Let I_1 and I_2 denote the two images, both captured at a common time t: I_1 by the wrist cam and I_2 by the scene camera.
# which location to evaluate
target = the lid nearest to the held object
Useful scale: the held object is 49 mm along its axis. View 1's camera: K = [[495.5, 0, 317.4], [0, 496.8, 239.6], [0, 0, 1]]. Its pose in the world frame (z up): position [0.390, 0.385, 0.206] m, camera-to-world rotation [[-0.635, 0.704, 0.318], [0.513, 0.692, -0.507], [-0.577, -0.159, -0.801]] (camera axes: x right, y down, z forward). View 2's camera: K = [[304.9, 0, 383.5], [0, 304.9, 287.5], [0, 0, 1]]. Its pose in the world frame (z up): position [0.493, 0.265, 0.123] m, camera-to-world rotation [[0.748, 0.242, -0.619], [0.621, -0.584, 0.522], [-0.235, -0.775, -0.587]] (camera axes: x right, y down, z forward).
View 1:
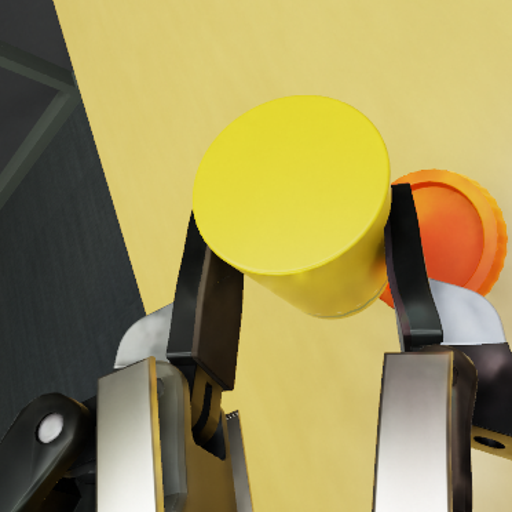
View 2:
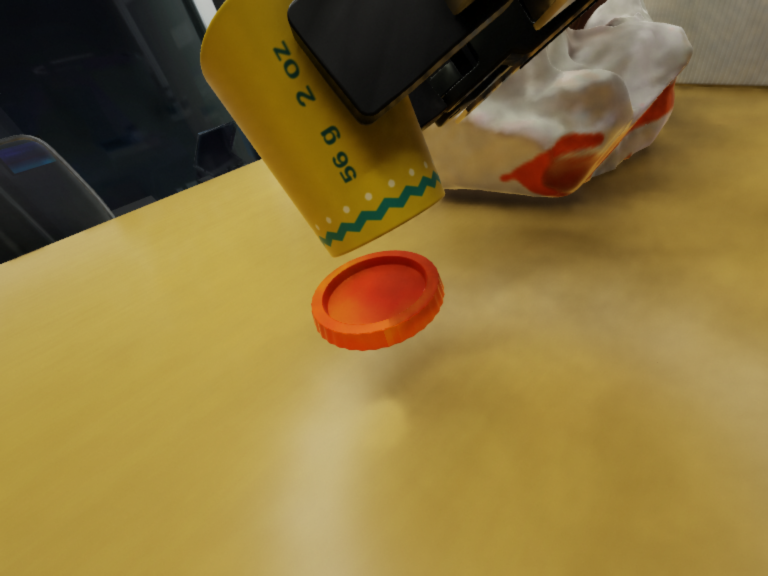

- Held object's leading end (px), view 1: (334, 261)
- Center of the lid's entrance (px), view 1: (421, 241)
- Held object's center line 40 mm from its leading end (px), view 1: (298, 197)
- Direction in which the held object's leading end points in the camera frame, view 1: [0.23, 0.39, 0.89]
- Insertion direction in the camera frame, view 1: [0.58, 0.16, 0.80]
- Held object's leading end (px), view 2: (387, 226)
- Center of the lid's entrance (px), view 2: (373, 285)
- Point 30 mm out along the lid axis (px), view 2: (348, 209)
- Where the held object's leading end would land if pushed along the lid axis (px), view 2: (407, 303)
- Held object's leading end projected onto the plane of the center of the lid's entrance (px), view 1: (379, 272)
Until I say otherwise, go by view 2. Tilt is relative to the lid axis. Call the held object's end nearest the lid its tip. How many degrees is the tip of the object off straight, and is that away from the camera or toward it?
21°, toward the camera
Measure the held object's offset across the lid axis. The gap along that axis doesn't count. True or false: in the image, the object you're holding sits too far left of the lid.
False
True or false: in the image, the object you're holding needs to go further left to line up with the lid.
True
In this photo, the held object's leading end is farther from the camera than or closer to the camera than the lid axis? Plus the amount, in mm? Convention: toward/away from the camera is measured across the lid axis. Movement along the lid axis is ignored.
Closer, 15.2 mm
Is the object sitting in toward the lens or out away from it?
in
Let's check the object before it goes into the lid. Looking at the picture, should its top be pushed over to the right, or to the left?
Right
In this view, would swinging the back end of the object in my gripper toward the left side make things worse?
Yes
